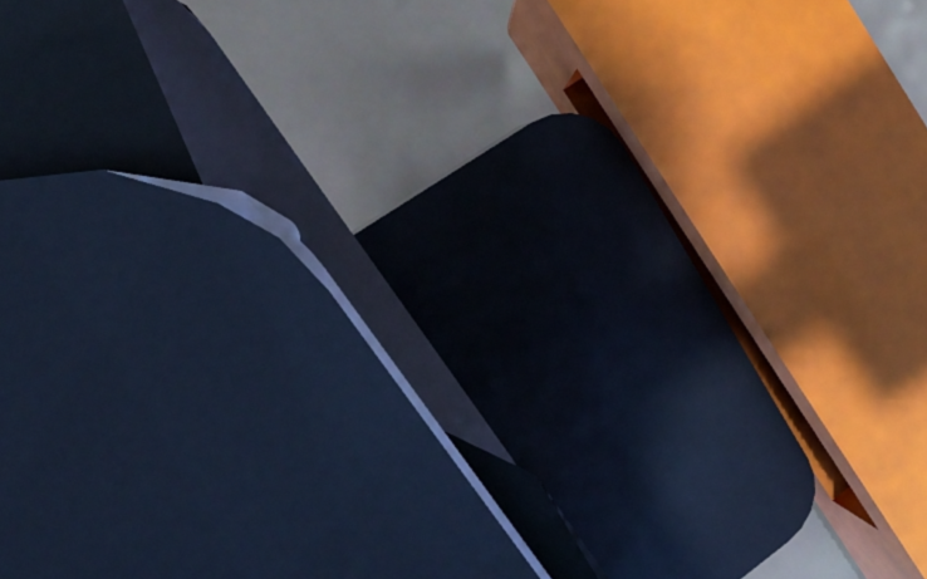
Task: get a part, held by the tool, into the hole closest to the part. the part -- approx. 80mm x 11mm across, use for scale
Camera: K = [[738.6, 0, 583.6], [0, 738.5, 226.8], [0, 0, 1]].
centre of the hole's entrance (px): (715, 302)
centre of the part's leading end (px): (706, 303)
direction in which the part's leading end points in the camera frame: [0.82, -0.55, 0.16]
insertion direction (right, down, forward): [0.82, -0.55, 0.17]
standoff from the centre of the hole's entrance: 0 mm
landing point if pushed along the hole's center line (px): (708, 302)
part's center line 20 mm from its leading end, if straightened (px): (606, 376)

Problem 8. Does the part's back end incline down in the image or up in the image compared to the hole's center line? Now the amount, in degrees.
1° up

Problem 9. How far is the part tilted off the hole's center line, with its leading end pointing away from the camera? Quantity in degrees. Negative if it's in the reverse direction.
-1

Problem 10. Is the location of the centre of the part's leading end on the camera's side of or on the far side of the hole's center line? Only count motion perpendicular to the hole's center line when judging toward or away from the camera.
far side

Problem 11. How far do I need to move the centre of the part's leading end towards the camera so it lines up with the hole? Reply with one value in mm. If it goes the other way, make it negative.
4

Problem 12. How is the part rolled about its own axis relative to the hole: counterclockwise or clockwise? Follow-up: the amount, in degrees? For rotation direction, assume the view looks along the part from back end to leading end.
9° clockwise
